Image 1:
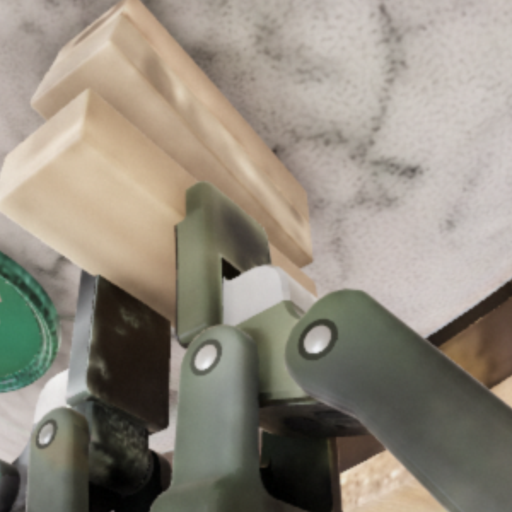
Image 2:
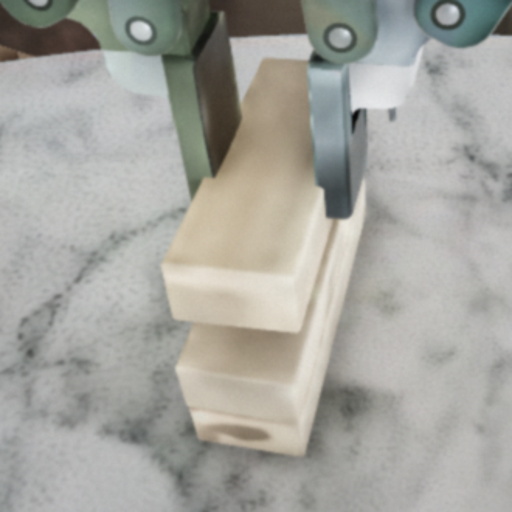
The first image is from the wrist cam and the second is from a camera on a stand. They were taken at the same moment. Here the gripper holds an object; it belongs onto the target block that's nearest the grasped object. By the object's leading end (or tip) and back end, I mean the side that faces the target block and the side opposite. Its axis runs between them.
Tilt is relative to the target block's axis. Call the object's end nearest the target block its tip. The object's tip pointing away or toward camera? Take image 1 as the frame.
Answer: toward
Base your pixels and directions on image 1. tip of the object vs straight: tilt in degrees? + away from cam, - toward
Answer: -3.6°
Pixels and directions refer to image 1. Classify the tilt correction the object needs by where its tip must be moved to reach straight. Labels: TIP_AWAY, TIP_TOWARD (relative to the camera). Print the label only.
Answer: TIP_AWAY
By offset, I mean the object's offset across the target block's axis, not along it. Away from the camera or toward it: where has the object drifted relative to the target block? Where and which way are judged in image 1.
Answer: Away from it
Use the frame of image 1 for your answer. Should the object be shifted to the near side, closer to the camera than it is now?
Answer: Yes
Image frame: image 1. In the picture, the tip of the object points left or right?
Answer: left
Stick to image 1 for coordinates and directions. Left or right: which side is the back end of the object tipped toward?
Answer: Right
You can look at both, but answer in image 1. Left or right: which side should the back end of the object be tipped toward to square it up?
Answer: Left
